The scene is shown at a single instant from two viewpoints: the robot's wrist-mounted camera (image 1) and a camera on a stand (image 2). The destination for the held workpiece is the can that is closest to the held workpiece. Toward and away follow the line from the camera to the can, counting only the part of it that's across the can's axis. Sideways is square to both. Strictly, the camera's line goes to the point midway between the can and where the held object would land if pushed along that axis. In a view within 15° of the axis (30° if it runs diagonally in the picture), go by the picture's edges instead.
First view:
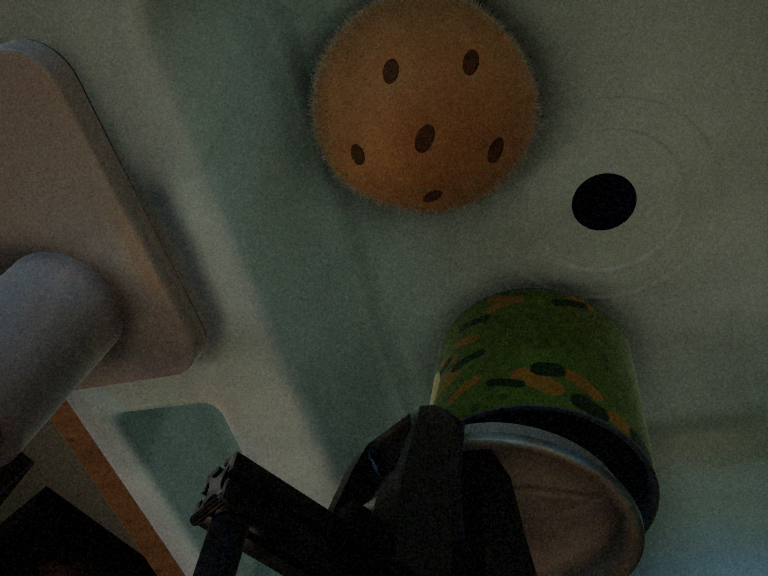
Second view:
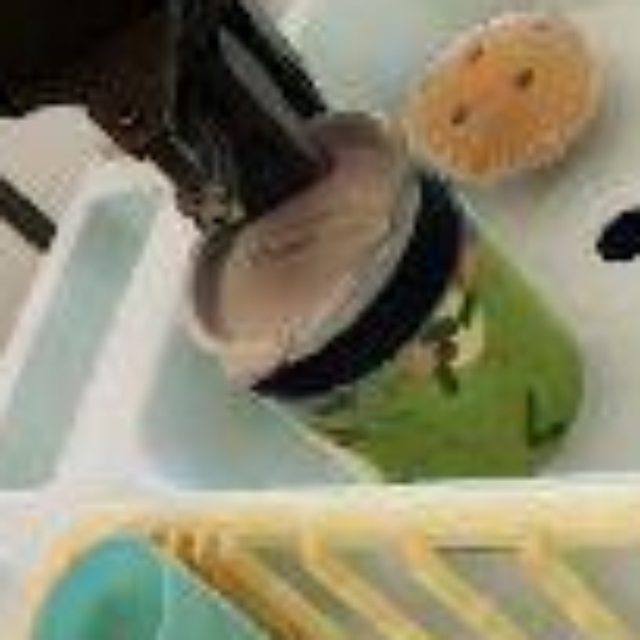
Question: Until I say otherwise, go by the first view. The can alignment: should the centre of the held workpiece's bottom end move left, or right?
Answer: right
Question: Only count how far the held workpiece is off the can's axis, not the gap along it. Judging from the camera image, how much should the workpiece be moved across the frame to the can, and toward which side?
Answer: 6.6 mm toward the right
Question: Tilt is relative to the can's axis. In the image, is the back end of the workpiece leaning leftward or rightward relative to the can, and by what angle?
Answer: Leftward, 3°
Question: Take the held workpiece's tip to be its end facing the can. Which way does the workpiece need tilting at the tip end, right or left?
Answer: Left
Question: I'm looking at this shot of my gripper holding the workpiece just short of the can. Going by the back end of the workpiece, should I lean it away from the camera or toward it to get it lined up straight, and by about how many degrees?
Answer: Toward the camera, 2°
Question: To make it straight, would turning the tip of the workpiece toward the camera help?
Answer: No
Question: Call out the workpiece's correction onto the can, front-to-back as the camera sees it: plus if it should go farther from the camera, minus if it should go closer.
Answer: +2.9 mm
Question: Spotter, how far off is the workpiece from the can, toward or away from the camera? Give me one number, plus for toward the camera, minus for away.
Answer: +2.9 mm
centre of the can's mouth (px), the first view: [534, 496]
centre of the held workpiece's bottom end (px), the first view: [508, 505]
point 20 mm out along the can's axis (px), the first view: [535, 559]
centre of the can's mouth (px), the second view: [343, 279]
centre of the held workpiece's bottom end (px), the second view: [312, 251]
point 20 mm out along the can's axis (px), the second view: [290, 226]
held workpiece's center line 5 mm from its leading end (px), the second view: [298, 239]
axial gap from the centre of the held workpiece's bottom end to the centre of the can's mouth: 0.62 cm
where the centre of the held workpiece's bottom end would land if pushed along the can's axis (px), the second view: [328, 267]
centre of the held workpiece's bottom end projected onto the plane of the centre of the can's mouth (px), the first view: [509, 487]
